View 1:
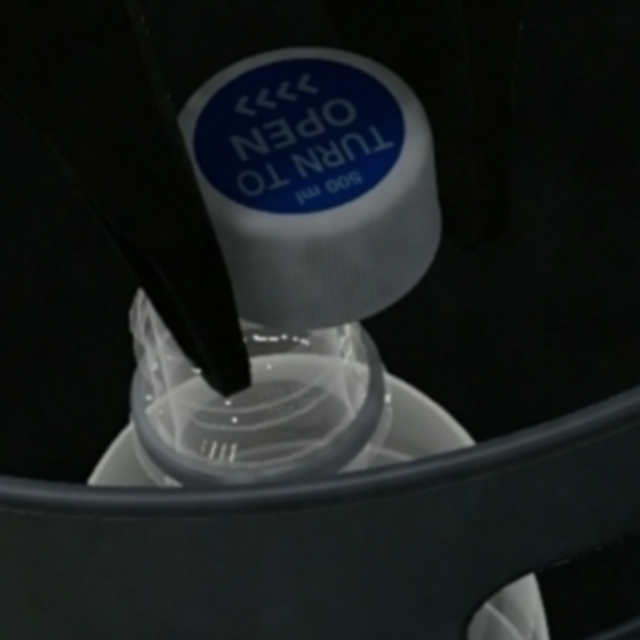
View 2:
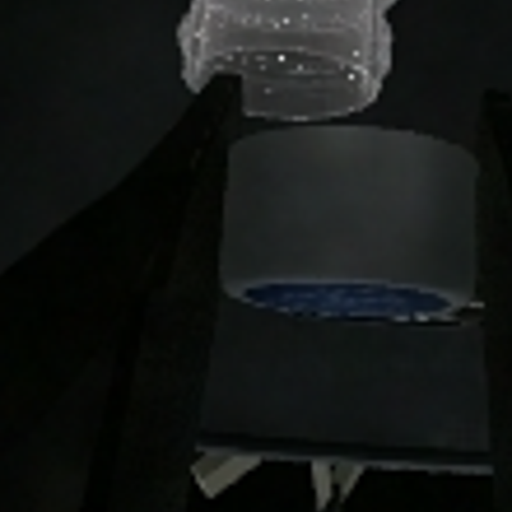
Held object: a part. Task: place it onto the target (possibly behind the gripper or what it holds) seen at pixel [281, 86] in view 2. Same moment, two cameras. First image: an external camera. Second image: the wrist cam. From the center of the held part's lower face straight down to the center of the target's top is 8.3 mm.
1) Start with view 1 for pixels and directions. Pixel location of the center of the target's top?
(239, 297)

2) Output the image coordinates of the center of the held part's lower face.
(309, 230)

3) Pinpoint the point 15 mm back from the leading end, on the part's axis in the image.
(299, 143)

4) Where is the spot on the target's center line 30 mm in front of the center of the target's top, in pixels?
(205, 115)

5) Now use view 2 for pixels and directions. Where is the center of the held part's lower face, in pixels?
(351, 161)

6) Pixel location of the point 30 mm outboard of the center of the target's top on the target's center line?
(262, 336)

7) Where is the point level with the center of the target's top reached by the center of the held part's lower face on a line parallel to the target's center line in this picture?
(354, 98)

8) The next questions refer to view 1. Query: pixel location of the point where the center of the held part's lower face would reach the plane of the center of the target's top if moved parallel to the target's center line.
(317, 278)

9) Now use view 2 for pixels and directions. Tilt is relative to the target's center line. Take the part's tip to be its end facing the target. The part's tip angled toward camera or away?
toward

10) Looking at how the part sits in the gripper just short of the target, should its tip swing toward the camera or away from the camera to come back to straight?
Its tip should swing 4° away from the camera.

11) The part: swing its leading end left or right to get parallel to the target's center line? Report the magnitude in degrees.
0 degrees

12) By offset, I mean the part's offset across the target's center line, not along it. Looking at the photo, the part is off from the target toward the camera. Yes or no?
No

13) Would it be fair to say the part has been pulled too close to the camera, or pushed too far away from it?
pushed
